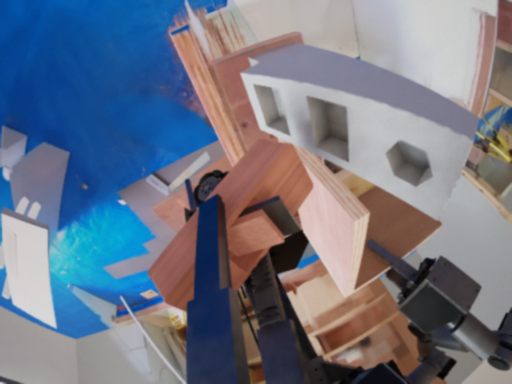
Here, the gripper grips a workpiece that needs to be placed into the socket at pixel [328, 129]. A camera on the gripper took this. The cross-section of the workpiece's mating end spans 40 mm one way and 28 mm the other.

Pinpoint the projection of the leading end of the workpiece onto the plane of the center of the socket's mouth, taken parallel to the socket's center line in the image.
[312, 141]

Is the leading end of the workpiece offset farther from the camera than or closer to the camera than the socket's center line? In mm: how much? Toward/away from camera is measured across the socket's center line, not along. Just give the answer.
22.5 mm farther

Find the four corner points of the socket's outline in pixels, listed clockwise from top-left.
[306, 95], [346, 106], [348, 162], [315, 146]

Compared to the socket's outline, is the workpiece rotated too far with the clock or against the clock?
against

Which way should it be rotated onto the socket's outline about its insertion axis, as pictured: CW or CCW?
CW

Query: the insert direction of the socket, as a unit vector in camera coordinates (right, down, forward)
[0.74, -0.62, 0.26]

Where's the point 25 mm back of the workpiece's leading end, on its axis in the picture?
[264, 190]

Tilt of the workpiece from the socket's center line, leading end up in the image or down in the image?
Up

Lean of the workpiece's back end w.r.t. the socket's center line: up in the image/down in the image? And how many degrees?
11° down

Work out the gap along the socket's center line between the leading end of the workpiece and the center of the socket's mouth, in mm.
25.8

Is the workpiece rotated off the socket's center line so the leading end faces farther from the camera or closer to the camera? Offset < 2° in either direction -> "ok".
ok

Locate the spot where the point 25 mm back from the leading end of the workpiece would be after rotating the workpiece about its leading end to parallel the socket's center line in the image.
[258, 185]

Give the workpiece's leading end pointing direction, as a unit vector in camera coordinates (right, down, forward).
[0.60, -0.75, 0.27]

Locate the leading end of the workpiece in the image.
[287, 162]

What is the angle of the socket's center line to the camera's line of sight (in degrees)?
51
